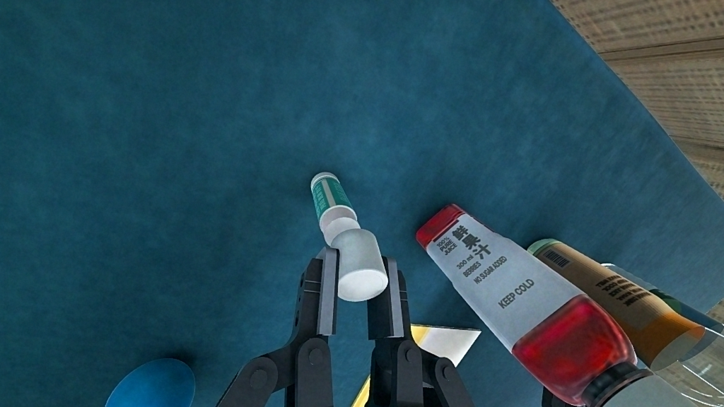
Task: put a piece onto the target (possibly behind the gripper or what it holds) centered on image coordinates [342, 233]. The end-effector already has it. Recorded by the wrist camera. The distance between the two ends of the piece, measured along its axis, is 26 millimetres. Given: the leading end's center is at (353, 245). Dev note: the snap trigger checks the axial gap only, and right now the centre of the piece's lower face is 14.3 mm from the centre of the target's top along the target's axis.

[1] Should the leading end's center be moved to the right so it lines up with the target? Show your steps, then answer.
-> Leading end at (353, 245), target at (342, 233)
Gap along the axis ≈ 14.3 mm
Pushed straight on, it lands at (348, 231)
Its miss has a component of 5.8 px to the right
Scale that way ≈ 1.7 px/mm
Offset = 5.8 / 1.7 = 3.4 mm
=> No

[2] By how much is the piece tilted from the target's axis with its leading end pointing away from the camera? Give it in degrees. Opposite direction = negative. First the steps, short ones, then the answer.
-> If it were straight, the piece would be seen about 36° from end-on
It's seen about 49° from end-on
Its tail end leans 49 - 36 = 13° further from the camera, so its leading end points nearer to the camera
=> -13

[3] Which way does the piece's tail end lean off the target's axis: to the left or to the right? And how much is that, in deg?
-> 8° left

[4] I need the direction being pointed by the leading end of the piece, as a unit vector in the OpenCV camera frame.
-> [-0.17, -0.62, 0.77]
